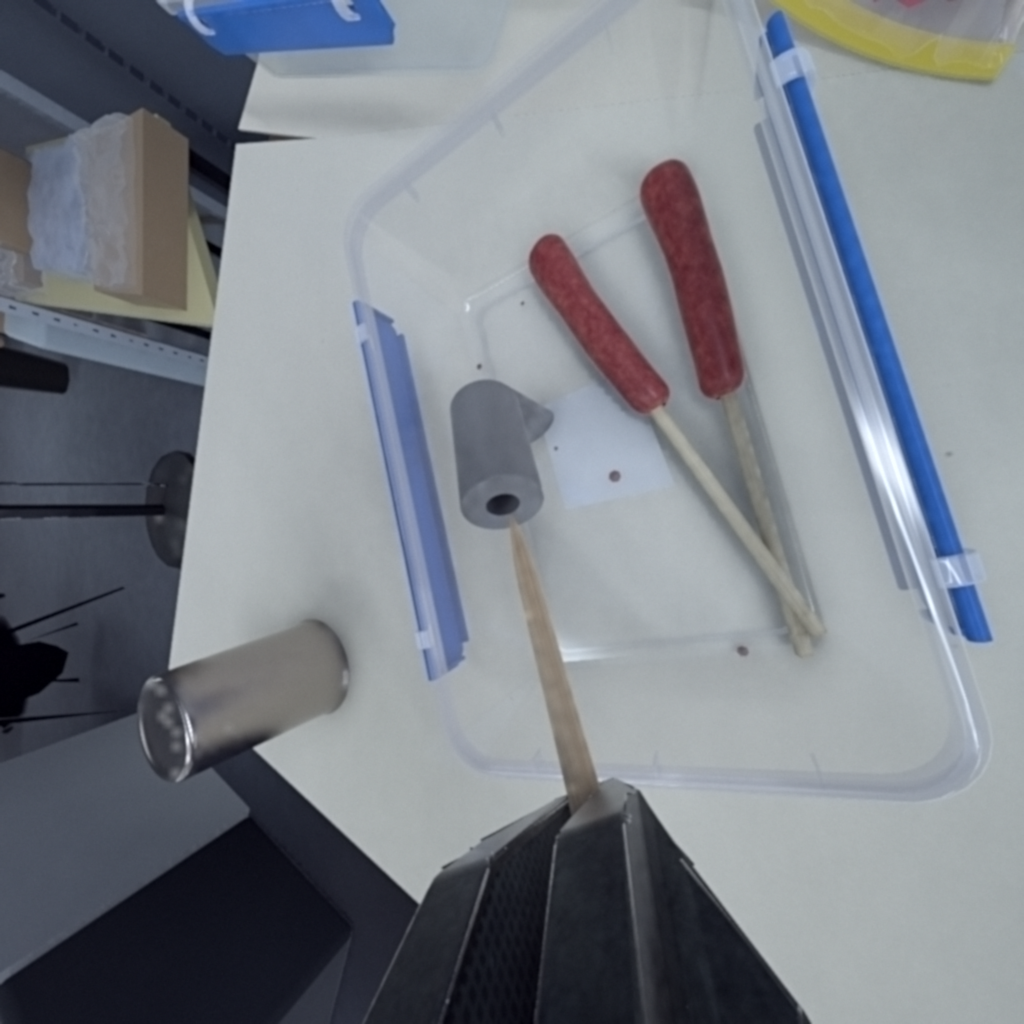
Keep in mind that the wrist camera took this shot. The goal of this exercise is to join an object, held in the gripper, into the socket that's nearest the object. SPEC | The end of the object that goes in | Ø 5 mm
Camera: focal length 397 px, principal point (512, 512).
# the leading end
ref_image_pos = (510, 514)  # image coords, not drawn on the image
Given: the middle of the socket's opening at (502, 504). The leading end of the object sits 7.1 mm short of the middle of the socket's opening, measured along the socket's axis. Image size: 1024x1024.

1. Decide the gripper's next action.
Swing the object's back end 2° left and 12° away from the camera, pivoting on its leading end. Shift the object 4 mm away from the camera. Then push it straight in.
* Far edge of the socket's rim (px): (505, 515)
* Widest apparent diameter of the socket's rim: 35 px
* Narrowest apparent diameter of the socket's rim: 22 px
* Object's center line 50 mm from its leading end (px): (558, 696)
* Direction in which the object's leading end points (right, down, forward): [-0.17, -0.63, 0.76]
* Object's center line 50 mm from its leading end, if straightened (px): (551, 716)
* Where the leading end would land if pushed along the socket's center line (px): (506, 494)
